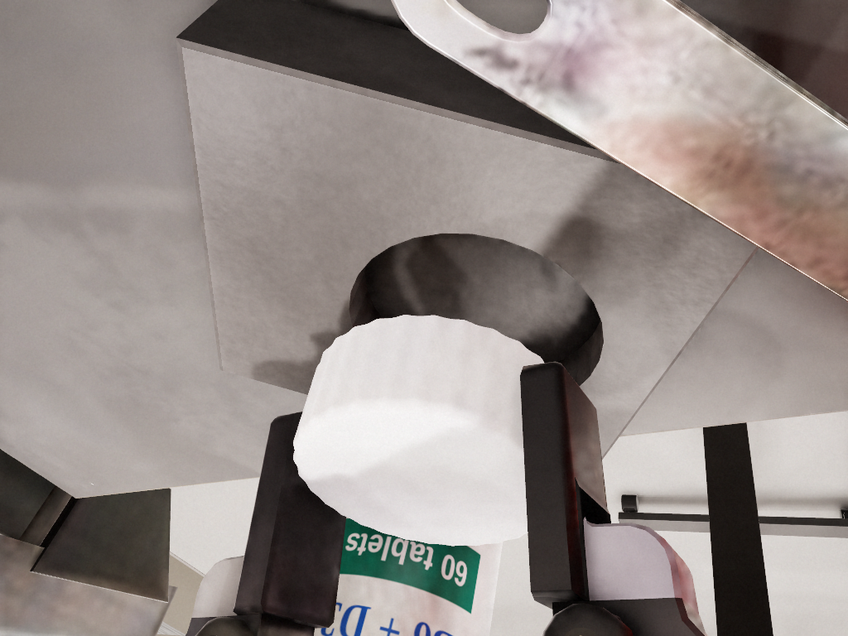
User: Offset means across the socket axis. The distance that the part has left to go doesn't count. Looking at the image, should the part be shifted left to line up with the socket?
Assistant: No
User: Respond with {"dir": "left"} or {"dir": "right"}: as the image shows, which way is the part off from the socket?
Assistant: {"dir": "left"}
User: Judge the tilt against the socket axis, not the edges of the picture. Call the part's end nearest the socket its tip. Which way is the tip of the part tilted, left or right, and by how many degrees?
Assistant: Left, 3.3 degrees
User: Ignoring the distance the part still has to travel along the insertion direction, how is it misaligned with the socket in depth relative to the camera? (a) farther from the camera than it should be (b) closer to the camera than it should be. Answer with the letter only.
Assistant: a
